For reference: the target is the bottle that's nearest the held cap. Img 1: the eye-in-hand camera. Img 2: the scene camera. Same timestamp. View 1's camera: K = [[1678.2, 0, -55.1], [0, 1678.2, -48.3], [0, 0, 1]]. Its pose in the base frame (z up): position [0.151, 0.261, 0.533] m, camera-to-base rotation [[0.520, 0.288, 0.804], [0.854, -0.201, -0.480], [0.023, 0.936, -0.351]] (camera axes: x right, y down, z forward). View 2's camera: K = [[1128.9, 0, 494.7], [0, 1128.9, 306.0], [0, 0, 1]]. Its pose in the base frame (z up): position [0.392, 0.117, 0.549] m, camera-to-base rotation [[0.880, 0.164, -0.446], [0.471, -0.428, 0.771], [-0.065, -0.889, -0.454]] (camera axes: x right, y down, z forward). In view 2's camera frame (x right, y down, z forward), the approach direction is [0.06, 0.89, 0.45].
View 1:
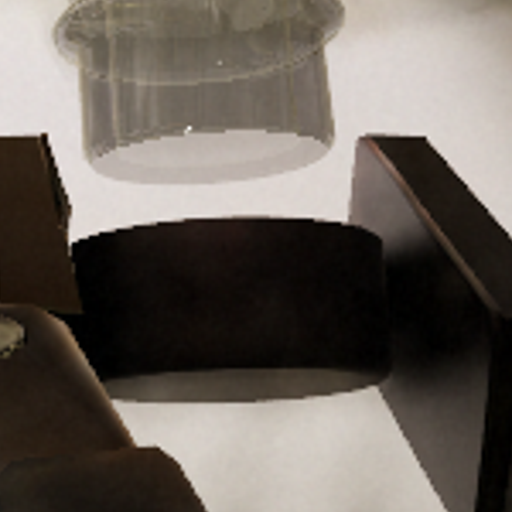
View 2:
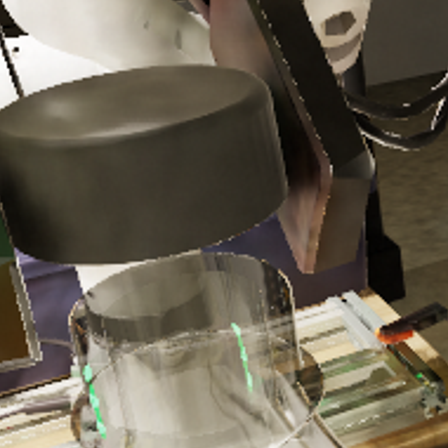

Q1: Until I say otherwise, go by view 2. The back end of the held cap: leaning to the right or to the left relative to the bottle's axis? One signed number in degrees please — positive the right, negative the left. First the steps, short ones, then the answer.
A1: Leading end at [153, 210]
10 mm back along its center line: [133, 123]
If it were straight, that would be at [134, 123]
The difference has a component of 1.0 px to the left
At about 9.67 px/mm, that's 1.0 / 9.67 = 0.1 mm
Its back end leans asin(0.1 / 10) = 1° that way, so its leading end points to the right
Final answer: -1
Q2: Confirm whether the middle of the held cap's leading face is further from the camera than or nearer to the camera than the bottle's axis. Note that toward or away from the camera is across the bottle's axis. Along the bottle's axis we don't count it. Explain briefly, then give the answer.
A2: View 2: leading end at [153, 210], bottle at [178, 293]
View 1: leading end at [218, 249], bottle at [207, 161]
Let g be the gap along the axis, d the offset away from view 2's camera, and s the offset to the right in view 2
s ≈ -0.8 mm
In view 2 it looks 9.6 mm out along the axis: 0.91 g + 0.41 d = 9.6
In view 1 it looks 8.3 mm out along the axis: 0.97 g - 0.21 d + 0.08 s = 8.3
Solving: g = 9.2 mm, d = 2.9 mm
Final answer: further
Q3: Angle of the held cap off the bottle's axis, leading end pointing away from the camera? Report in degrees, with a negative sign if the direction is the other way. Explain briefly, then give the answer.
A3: If it were straight, the held cap would be seen about 70° from end-on
It's seen about 70° from end-on
Its back end leans 70 - 70 = 0°
Final answer: 0
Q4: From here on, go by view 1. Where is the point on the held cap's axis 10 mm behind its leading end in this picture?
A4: [226, 357]
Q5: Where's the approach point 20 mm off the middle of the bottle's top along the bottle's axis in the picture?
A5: [224, 369]
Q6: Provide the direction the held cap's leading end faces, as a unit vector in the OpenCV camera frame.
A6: [-0.01, -0.93, 0.36]
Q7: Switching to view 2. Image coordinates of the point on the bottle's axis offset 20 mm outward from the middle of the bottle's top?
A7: [141, 123]
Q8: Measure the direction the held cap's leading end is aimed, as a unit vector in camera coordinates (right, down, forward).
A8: [0.08, 0.89, 0.45]
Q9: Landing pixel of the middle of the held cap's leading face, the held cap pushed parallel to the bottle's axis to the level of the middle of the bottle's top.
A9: [169, 284]
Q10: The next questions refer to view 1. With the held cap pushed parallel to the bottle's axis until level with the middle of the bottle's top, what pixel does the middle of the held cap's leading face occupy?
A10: [210, 153]
